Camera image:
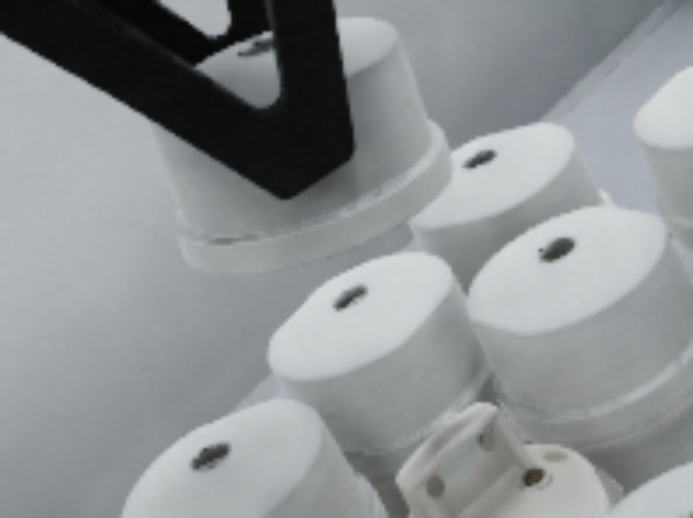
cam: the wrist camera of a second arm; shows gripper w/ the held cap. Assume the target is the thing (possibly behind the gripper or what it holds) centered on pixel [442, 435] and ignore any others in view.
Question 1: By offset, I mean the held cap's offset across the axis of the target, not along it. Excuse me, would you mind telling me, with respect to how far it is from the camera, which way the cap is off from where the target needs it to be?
Too far from the camera

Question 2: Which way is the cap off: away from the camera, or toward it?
away

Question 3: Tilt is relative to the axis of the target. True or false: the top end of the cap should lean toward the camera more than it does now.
True

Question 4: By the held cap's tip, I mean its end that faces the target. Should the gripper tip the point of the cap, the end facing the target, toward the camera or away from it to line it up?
Away from it

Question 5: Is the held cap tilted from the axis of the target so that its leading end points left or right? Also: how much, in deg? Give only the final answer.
8.3° left

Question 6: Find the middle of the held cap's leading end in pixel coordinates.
(319, 206)

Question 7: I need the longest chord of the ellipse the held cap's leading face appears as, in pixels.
284

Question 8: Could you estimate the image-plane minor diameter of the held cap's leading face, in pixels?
98

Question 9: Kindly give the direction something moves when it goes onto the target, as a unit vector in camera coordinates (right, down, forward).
[0.41, 0.85, 0.34]

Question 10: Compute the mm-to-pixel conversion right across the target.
5.3

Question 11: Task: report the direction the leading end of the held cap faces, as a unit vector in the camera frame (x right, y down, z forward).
[0.29, 0.91, 0.29]

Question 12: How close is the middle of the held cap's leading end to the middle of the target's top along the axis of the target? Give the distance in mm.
52.1 mm

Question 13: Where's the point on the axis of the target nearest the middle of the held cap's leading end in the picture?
(321, 210)

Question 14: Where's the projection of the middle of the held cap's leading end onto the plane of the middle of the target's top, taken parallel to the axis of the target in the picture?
(439, 431)

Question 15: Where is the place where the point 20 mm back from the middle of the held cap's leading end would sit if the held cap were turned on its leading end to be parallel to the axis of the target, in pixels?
(268, 112)

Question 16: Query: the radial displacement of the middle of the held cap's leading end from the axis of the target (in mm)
2.1
